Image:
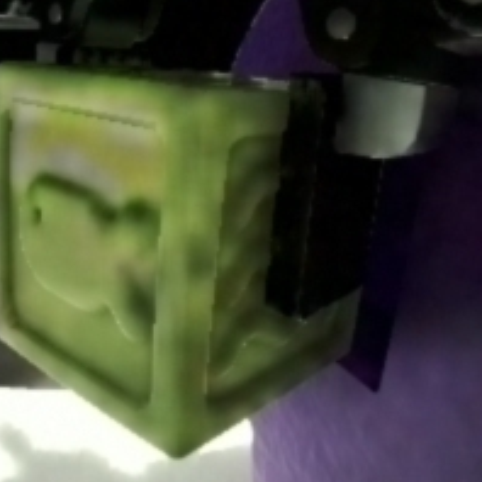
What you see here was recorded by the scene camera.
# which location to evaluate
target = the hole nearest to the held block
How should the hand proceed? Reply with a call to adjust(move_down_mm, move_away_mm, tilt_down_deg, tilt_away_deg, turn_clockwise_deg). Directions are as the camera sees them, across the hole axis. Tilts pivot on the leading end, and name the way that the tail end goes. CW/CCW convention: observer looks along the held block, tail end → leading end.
adjust(7.6, -2.2, -8, 24, 0)
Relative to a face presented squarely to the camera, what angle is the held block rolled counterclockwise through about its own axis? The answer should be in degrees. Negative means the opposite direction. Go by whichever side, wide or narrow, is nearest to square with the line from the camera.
-22
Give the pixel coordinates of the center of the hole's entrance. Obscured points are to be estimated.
(328, 235)
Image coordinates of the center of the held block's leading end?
(267, 202)
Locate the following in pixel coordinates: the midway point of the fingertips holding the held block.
(186, 265)
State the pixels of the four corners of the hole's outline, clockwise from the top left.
(286, 104), (429, 139), (377, 395), (260, 299)
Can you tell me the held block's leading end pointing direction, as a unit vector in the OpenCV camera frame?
[0.54, -0.18, 0.82]
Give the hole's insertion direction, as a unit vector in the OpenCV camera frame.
[0.84, -0.04, 0.54]
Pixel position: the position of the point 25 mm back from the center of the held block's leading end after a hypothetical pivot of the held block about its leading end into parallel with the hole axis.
(160, 203)
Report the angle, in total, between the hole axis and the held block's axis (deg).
25
